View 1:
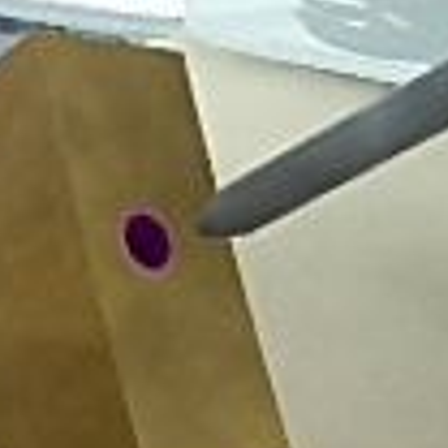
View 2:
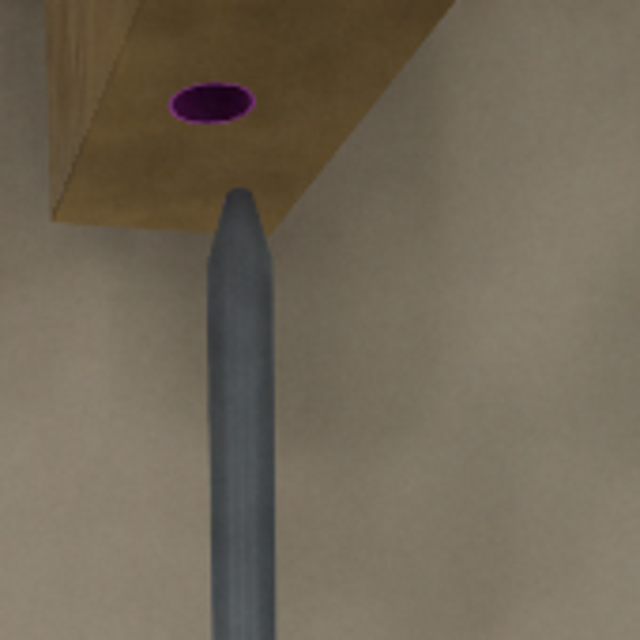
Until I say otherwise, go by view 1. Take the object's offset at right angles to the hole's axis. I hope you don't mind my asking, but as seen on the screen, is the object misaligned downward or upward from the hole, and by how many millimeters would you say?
Downward, 2 mm
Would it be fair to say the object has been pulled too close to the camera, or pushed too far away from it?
pushed
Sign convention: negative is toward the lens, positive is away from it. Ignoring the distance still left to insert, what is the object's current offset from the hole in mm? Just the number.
2
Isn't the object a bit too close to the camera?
No
